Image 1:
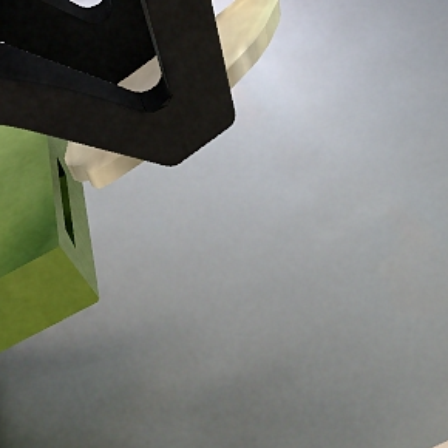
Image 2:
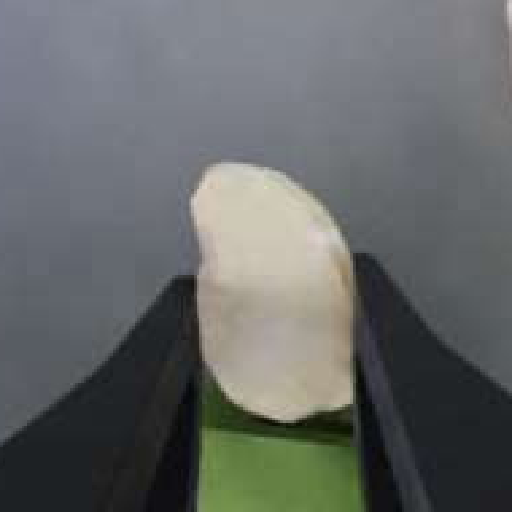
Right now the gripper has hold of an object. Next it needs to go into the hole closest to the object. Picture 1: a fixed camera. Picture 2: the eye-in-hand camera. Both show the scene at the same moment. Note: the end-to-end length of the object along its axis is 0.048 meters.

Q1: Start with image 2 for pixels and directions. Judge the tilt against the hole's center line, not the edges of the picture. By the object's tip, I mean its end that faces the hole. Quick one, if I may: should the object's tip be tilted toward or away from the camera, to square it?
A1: Toward
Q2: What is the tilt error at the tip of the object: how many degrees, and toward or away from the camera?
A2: 6° away from the camera
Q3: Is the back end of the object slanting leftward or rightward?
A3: It slants leftward.
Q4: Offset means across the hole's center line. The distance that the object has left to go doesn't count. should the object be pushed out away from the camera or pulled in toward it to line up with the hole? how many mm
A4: pushed out away from the camera, 0.9 mm
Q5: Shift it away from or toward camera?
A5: Away
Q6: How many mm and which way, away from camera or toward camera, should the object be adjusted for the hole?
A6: 0.9 mm away from the camera.
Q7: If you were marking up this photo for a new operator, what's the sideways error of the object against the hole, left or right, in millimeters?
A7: Left, 5.8 mm
